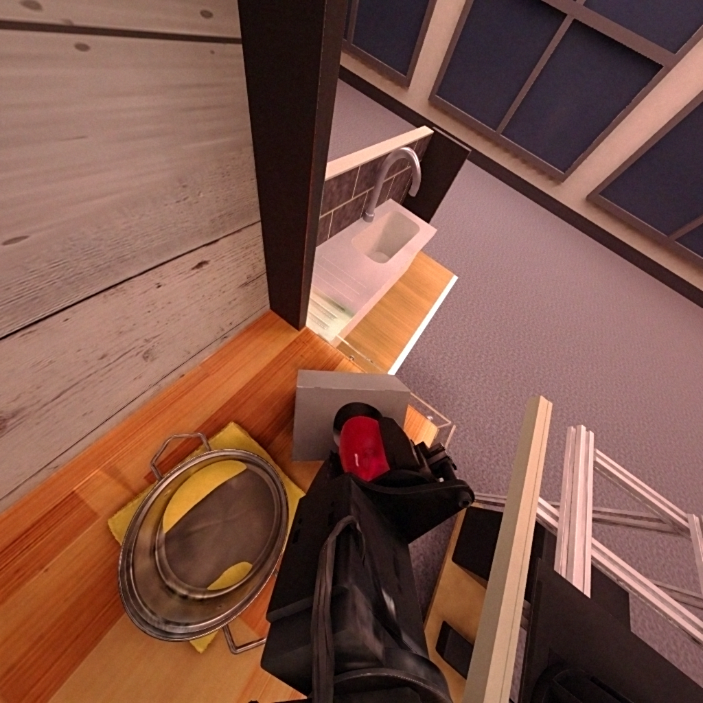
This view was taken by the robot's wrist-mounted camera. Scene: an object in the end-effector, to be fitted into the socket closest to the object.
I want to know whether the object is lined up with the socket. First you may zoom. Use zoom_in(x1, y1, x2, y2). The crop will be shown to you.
zoom_in(290, 370, 440, 520)
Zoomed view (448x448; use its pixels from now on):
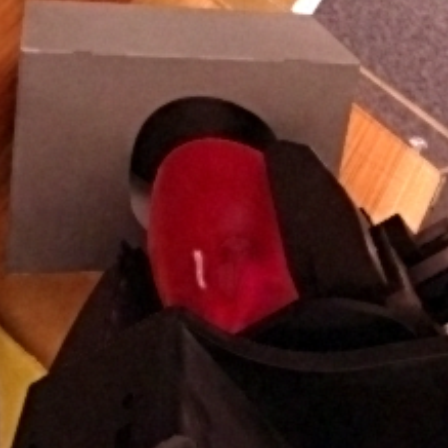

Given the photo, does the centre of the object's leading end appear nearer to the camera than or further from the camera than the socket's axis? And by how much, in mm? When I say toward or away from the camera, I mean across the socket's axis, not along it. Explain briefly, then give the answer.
Leading end at (223, 210), socket at (203, 170)
Gap along the axis ≈ 10.8 mm
Pushed straight in, it lands at (213, 186)
Its miss has a component of 19.0 px further from the camera
Scale that way ≈ 3.16 px/mm
Offset = 19.0 / 3.16 = 6.0 mm
Answer: further, 6.0 mm

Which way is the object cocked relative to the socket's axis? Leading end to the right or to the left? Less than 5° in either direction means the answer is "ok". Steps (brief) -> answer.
Leading end at (223, 210)
30 mm back along its center line: (227, 300)
If it were straight, that would be at (257, 296)
The difference has a component of 29.7 px to the left
At about 4.66 px/mm, that's 29.7 / 4.66 = 6.4 mm
Its back end leans asin(6.4 / 30) = 12° that way, so its leading end points to the right
Answer: right
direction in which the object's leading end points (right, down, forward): [0.03, -0.26, 0.96]
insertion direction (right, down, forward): [-0.19, -0.24, 0.95]
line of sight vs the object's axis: 37°
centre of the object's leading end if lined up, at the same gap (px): (212, 193)
